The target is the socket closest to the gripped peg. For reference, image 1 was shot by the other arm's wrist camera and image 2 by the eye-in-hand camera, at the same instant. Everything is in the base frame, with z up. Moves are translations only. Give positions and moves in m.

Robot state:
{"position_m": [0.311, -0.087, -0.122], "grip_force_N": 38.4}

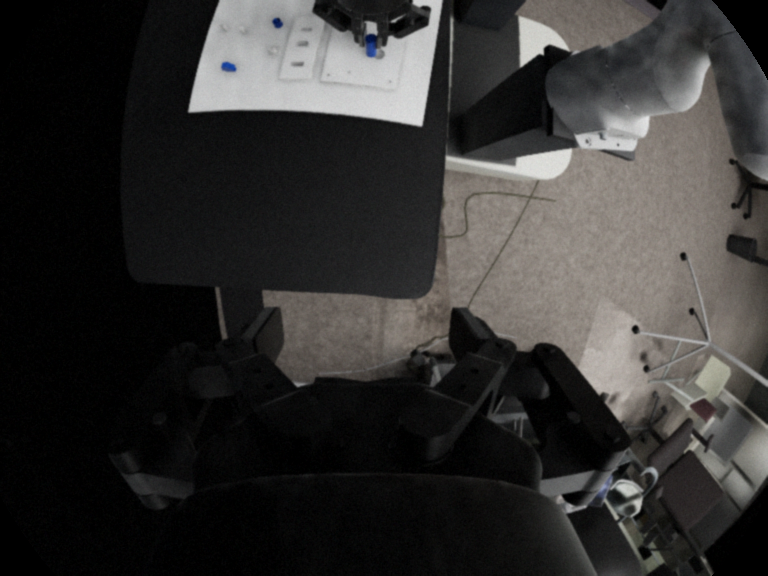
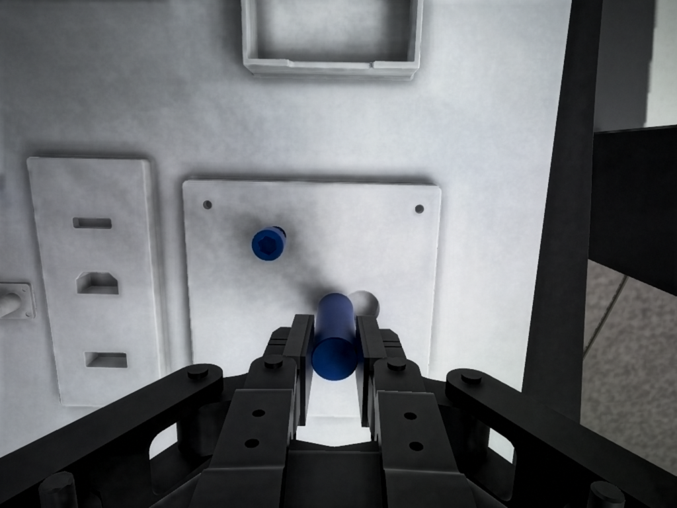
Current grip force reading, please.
38.4 N
